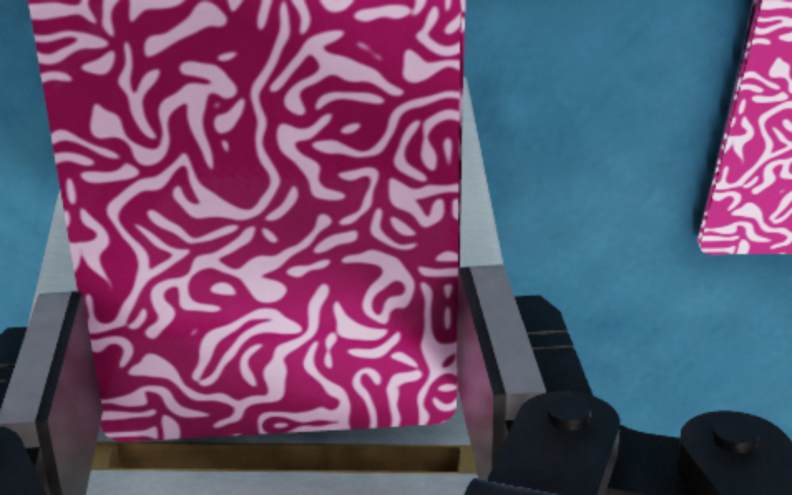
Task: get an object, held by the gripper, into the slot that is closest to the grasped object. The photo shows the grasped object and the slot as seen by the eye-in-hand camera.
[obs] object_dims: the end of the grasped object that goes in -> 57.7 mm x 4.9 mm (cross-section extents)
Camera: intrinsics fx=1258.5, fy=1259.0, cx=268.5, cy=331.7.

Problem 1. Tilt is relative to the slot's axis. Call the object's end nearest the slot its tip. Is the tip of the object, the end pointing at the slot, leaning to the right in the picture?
Yes
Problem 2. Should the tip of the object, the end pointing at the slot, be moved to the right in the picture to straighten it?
No
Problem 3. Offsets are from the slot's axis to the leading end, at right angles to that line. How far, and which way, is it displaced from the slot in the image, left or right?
1 mm left
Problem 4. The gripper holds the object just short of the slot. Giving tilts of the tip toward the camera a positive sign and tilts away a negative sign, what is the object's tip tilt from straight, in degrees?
+11°
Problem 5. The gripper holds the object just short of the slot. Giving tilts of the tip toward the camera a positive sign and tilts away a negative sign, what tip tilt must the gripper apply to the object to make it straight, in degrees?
-11°
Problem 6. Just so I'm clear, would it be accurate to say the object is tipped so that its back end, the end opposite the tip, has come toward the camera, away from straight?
No
